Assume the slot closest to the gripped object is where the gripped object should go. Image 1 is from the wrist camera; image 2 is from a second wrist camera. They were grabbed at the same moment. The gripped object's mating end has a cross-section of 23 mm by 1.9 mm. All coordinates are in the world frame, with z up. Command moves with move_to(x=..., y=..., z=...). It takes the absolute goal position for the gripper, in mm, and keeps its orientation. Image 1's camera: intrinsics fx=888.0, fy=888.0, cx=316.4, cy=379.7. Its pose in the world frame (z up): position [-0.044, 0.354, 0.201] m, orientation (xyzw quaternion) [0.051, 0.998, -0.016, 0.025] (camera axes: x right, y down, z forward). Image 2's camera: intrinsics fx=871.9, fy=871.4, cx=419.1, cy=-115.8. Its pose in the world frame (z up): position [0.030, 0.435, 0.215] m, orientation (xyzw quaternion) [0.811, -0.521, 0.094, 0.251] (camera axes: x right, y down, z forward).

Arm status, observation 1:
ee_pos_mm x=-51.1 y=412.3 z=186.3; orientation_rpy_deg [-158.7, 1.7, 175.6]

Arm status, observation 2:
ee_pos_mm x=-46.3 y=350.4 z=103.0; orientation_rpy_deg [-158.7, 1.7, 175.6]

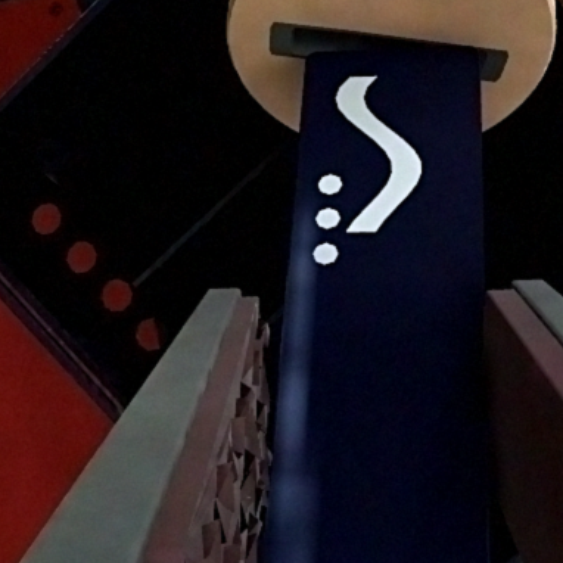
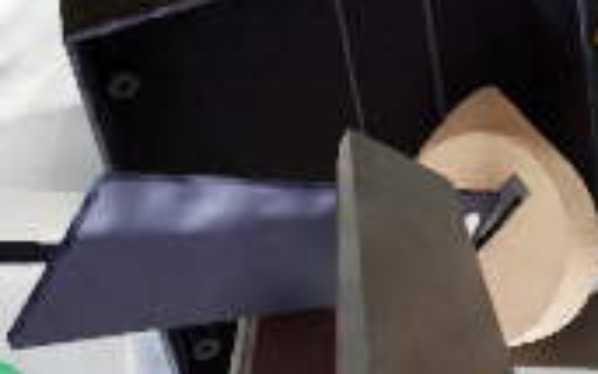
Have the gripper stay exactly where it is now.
move_to(x=-46.3, y=350.4, z=103.0)

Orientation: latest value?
[-158.7, 1.7, 175.6]

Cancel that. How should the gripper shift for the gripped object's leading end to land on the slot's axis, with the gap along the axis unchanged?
move_to(x=-45.8, y=350.4, z=102.7)

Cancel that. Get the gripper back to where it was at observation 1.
move_to(x=-51.1, y=412.3, z=186.3)
